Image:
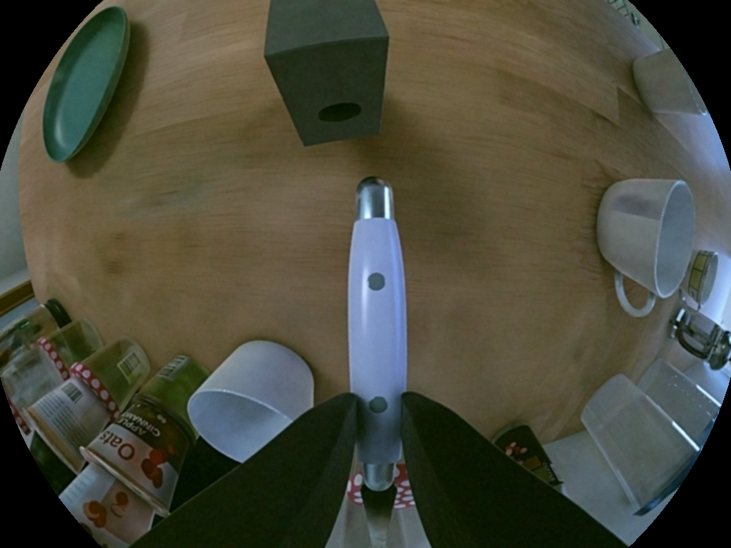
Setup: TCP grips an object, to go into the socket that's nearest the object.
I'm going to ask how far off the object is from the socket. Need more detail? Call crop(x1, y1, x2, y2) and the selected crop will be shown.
crop(260, 0, 610, 350)
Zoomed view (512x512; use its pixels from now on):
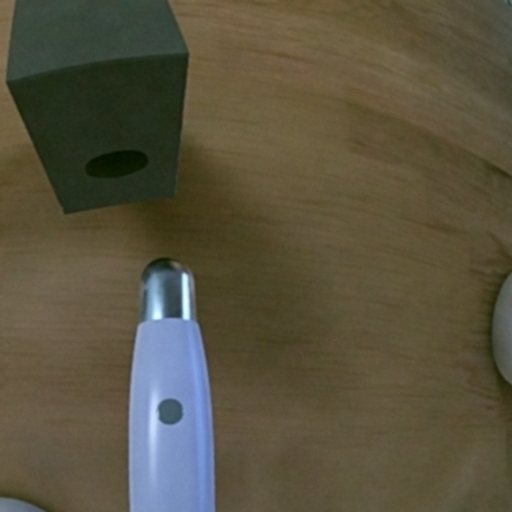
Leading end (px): [166, 259]
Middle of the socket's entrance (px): [116, 164]
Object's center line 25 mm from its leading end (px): [169, 358]
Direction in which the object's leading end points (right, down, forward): [-0.01, -0.98, 0.21]
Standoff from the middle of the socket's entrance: 0.0342 m
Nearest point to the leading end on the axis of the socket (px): [133, 271]
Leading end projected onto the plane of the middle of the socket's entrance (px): [145, 150]

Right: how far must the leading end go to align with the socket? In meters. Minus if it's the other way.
-0.0084

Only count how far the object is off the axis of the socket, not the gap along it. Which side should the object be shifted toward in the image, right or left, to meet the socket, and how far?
Left, 8.4 mm

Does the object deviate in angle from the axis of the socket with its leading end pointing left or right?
Right

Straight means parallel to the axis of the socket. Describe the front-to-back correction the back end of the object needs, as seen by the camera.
Leaning away from the camera

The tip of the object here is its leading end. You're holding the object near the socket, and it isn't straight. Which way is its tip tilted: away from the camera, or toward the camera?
away

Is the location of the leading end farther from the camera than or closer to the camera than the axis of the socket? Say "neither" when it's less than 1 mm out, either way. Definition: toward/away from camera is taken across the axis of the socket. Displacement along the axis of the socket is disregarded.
Closer

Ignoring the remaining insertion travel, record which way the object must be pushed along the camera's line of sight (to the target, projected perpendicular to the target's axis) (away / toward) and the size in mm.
Away, 4.5 mm
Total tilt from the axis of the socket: 13.2°
